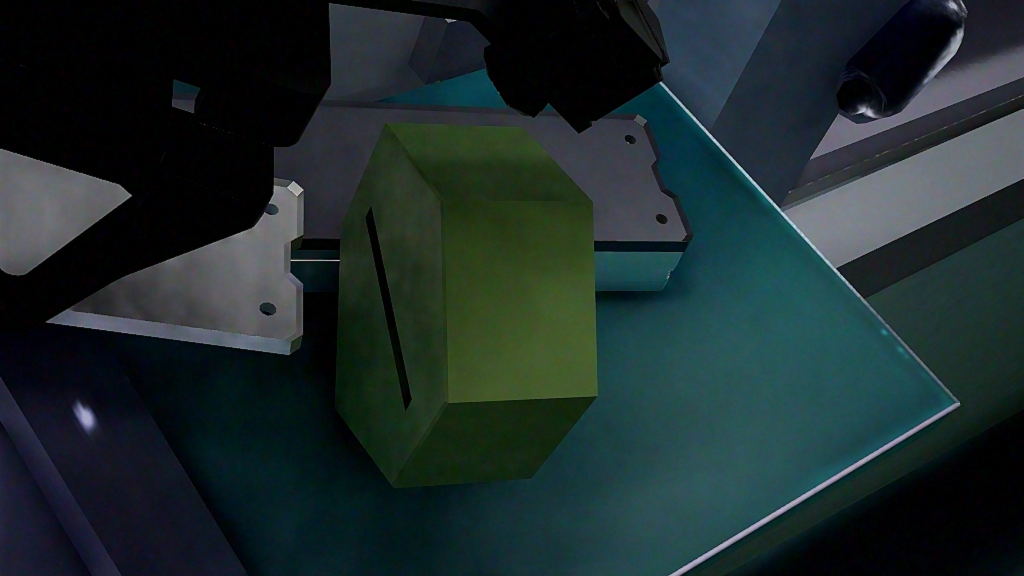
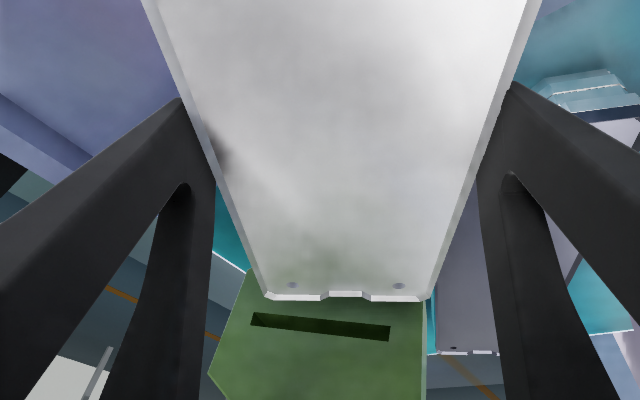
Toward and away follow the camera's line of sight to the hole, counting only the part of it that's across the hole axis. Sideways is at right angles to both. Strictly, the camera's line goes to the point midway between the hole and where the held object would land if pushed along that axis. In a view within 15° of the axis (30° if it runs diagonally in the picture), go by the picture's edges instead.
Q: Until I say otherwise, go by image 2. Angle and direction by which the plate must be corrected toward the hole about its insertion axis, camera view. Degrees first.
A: 10° clockwise
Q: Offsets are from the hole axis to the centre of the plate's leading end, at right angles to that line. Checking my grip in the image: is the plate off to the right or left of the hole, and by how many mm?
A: Right, 13.7 mm
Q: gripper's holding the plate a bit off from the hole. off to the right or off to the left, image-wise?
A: to the right
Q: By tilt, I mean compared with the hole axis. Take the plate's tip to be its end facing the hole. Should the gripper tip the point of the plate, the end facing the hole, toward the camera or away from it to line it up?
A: Toward the camera
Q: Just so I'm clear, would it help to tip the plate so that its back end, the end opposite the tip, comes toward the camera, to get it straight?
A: No
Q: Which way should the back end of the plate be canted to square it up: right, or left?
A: It should be canted left.
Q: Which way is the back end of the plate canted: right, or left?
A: It's canted right.
